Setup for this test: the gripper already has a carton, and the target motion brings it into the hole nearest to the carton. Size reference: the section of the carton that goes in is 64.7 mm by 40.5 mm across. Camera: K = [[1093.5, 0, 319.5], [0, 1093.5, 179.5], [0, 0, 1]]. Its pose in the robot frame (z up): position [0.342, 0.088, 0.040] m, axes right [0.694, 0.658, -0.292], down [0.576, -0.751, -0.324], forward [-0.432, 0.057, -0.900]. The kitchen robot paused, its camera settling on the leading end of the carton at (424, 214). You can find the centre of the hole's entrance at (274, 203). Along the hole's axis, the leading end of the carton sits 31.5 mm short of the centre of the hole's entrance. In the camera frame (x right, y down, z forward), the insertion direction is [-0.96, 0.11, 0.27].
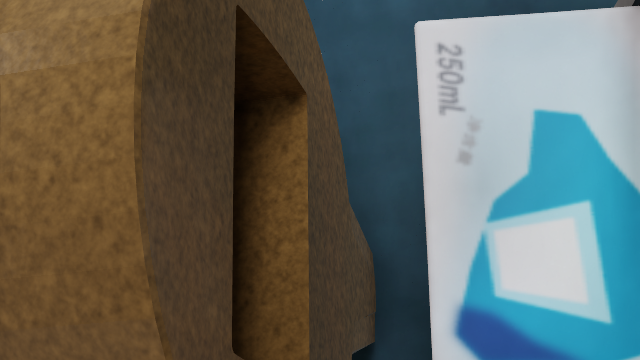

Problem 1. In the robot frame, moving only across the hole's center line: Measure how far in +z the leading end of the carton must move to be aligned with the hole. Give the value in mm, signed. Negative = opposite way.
-4

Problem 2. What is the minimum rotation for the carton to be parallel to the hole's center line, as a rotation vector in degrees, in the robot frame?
[8, -8, 0]

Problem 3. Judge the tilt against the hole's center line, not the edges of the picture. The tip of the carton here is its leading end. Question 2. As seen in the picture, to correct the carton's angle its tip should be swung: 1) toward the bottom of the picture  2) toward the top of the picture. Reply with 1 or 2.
1

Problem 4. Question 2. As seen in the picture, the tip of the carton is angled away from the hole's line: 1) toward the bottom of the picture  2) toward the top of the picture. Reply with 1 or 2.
2

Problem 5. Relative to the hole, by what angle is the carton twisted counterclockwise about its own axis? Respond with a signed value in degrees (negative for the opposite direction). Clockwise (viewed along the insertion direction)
+7

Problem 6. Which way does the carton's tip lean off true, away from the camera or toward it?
Toward

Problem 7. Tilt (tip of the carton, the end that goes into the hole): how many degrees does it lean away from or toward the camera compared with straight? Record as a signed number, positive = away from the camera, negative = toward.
-10°

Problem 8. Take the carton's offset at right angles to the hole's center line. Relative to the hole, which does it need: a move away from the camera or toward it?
away

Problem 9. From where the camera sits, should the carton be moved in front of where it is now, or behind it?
behind

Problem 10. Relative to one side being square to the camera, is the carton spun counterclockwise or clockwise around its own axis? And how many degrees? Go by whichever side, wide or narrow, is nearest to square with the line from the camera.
clockwise, 11 degrees
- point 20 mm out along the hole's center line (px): (369, 192)
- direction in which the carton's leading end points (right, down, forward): [-0.99, 0.06, 0.09]
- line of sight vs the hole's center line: 72 degrees
